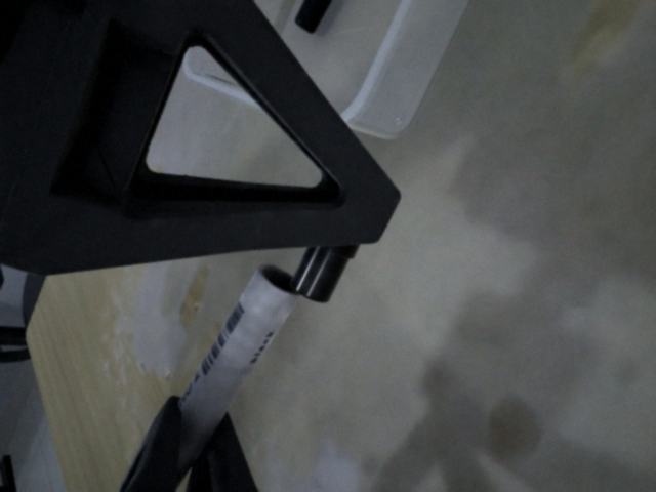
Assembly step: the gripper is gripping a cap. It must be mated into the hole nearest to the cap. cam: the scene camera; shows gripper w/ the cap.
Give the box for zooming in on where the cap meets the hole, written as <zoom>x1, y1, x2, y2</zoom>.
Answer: <zoom>240, 230, 410, 400</zoom>
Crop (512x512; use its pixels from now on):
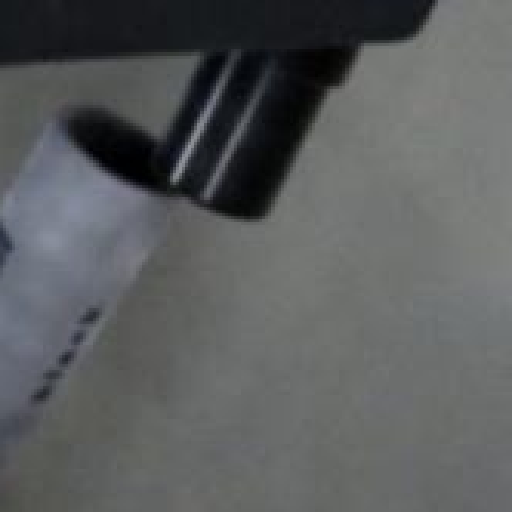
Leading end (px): (209, 191)
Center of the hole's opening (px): (125, 148)
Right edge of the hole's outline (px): (181, 183)
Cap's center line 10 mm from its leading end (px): (255, 93)
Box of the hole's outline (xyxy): [66, 108, 182, 189]
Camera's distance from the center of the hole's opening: 13.0 cm
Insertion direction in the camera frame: [-0.52, 0.81, 0.28]
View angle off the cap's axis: 73°
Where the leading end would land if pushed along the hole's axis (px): (202, 201)
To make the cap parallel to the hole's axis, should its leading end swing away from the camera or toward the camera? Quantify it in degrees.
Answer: 6° away
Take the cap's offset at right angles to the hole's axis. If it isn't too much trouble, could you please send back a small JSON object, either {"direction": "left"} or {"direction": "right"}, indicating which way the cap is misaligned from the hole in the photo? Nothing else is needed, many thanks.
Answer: {"direction": "right"}
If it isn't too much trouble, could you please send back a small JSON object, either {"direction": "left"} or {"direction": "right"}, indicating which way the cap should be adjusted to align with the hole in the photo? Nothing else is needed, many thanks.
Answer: {"direction": "left"}
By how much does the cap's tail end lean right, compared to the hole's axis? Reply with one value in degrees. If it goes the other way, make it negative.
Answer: -7
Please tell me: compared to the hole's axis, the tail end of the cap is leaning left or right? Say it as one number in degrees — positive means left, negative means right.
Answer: 7
